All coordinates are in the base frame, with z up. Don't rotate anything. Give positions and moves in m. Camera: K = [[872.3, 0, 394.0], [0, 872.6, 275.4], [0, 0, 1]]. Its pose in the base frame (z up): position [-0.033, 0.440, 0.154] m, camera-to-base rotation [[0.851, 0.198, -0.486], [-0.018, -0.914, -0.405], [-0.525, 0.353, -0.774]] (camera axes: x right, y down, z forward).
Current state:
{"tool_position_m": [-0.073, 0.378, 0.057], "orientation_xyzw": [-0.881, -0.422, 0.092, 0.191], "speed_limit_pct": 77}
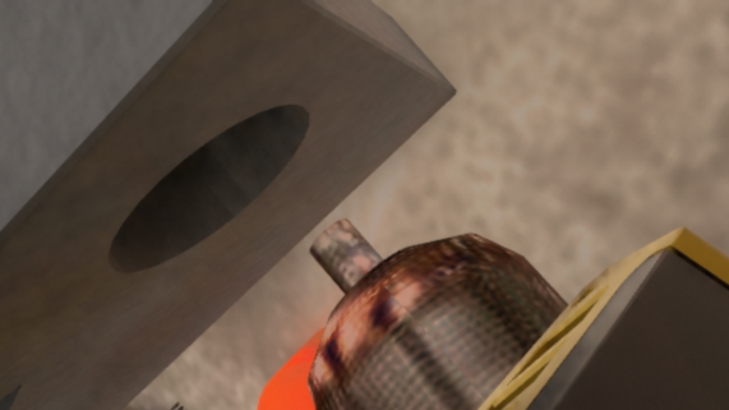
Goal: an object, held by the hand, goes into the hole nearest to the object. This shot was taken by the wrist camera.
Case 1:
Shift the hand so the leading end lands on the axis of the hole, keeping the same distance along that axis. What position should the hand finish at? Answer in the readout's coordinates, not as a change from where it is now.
[-0.077, 0.374, 0.062]
